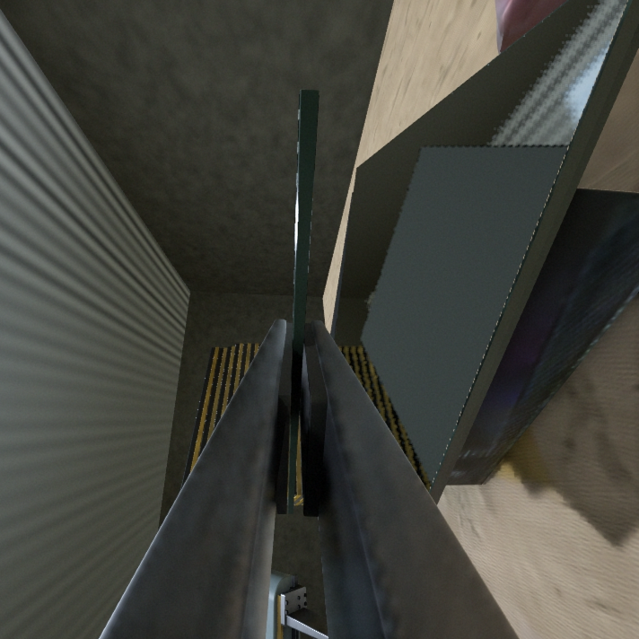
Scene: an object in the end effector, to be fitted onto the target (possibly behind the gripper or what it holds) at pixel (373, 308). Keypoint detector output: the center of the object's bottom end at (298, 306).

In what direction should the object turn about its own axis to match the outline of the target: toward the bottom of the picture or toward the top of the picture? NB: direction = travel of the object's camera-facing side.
up
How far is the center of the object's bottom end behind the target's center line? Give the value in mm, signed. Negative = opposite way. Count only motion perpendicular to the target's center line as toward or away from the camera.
10.2
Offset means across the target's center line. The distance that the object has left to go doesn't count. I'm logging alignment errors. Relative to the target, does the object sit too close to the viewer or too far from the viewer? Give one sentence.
It sits too far from the viewer.
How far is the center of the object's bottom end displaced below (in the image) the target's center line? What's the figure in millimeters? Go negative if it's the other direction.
0.6
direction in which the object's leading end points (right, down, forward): [1.00, 0.03, 0.01]
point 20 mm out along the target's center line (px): (337, 306)
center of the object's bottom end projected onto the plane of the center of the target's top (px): (366, 309)
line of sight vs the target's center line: 69.4 degrees
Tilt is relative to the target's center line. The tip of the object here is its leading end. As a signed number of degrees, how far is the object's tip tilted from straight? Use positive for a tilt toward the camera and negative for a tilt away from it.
+3.5°
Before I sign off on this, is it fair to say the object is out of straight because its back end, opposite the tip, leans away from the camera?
Yes
